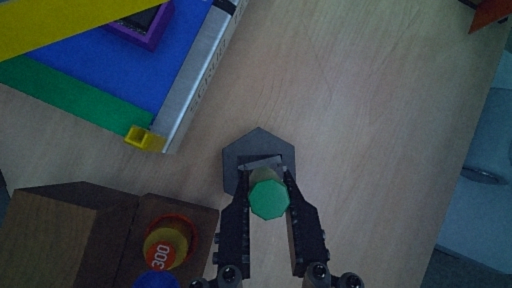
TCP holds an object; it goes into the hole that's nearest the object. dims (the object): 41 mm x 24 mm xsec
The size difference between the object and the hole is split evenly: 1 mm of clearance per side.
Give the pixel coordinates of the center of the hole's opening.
[260, 168]
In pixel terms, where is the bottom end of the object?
[261, 172]
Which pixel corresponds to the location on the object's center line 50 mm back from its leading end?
[264, 180]
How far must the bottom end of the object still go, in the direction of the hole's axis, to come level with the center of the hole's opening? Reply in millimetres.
Unclear when looking along the axis: probably 0 to 15 mm. A side view would settle it.
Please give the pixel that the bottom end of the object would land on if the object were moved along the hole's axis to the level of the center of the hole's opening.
[260, 172]
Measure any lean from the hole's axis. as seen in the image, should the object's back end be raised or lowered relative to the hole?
it should be raised.
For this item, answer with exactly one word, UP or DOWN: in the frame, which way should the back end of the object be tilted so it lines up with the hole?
UP
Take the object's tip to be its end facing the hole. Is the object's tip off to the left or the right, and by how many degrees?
The right, 7°
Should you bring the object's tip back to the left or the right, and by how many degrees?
The left, 7°
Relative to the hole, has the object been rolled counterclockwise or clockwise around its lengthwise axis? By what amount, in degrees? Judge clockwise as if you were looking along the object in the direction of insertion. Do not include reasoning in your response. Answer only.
counterclockwise, 12°
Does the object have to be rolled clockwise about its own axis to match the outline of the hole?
yes
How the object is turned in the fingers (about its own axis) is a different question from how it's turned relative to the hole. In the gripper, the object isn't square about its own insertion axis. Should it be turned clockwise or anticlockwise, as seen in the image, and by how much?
clockwise, 13°
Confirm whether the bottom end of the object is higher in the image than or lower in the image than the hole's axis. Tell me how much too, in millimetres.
lower, 3.7 mm
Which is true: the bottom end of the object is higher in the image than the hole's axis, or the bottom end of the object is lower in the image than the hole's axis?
lower
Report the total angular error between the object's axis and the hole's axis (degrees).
8°
